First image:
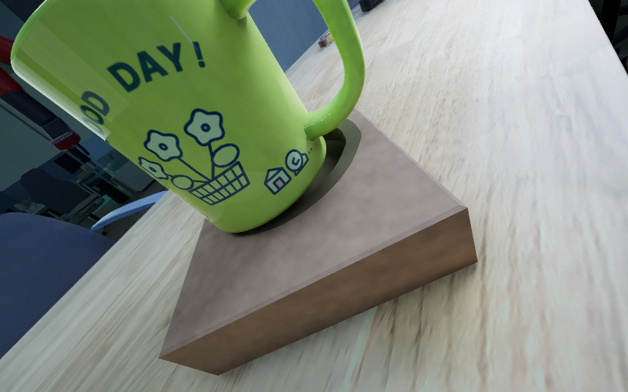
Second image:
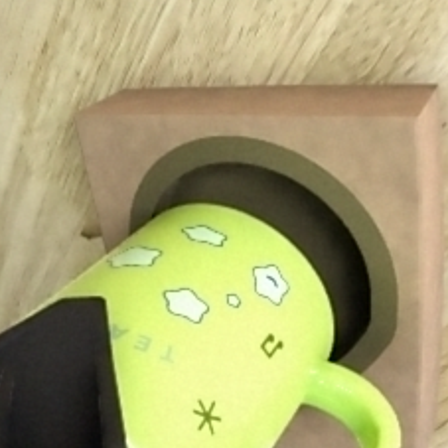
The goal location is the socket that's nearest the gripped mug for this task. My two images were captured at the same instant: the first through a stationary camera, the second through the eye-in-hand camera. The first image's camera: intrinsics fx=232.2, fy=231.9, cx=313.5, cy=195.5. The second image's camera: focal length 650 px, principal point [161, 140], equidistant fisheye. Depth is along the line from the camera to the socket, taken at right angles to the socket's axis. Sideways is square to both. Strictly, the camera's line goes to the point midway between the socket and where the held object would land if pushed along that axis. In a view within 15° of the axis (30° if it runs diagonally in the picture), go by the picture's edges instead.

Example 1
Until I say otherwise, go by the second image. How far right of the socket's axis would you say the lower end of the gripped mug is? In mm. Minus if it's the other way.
-0.4

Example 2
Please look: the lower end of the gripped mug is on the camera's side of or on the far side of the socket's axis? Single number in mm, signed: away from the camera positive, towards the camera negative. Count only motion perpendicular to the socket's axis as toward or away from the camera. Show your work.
The second image: leading end at [230, 302], socket at [253, 277]
The first image: leading end at [270, 178], socket at [284, 167]
Let g be the gap along the axis, d the offset away from the second image's camera, and s the offset to the right in the second image
s ≈ -0.4 mm
In the second image it looks 12.5 mm out along the axis: 0.68 g + 0.74 d = 12.5
In the first image it looks -0.4 mm out along the axis: 0.91 g - 0.24 d - 0.34 s = -0.4
Solving: g = 3.1 mm, d = 14.0 mm
So: +14.0
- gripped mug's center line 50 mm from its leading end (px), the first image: [209, 111]
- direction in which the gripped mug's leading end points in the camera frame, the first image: [0.50, 0.65, 0.57]
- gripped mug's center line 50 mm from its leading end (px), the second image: [153, 386]
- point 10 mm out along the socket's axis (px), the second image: [240, 292]
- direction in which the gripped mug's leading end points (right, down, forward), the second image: [0.55, -0.36, 0.75]
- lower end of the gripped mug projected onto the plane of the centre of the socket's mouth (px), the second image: [234, 297]
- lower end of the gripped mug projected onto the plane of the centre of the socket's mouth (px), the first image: [272, 182]
